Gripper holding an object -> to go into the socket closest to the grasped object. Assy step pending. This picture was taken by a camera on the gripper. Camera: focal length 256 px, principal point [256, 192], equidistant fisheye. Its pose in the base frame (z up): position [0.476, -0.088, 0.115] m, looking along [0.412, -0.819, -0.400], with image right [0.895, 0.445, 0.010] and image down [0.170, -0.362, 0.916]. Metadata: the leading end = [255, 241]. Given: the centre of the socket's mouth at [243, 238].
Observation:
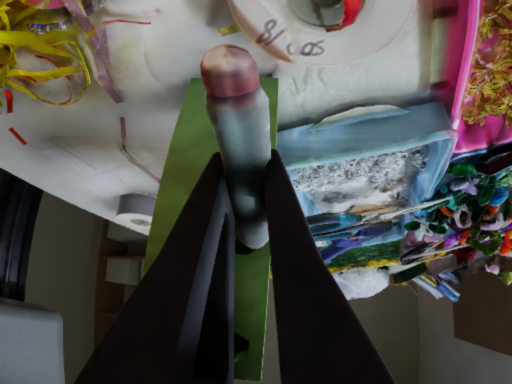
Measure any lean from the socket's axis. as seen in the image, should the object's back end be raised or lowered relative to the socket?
it should be lowered.

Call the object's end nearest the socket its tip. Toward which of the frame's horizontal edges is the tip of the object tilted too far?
Toward the bottom edge

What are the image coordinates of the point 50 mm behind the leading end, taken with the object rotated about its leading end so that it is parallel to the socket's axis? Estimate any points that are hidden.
[246, 186]

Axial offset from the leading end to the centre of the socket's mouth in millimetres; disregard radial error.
Hard to tell when looking along the axis: probably 0 to 4 mm. A side view would help.

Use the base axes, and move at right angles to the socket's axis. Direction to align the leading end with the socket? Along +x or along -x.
-x

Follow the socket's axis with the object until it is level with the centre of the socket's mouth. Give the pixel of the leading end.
[255, 242]

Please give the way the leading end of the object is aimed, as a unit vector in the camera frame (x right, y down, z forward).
[0.07, 0.61, 0.79]

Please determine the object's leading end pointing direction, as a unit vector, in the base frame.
[0.49, -0.84, 0.24]

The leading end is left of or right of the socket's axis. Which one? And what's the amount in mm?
right, 4.7 mm

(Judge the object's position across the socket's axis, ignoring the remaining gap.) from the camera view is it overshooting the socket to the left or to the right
to the right

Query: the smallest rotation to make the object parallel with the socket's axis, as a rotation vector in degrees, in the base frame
[12, 7, -2]

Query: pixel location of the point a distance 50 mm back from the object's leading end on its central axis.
[240, 140]

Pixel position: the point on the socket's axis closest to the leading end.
[243, 238]

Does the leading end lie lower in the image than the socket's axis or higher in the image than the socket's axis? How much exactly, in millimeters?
lower, 1.4 mm

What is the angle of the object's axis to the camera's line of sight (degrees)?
26 degrees

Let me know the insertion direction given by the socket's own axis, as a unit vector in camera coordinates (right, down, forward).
[0.04, 0.40, 0.92]

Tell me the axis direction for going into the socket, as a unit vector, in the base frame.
[0.48, -0.88, 0.00]

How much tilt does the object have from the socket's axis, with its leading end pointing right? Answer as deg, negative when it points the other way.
2

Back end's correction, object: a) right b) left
a
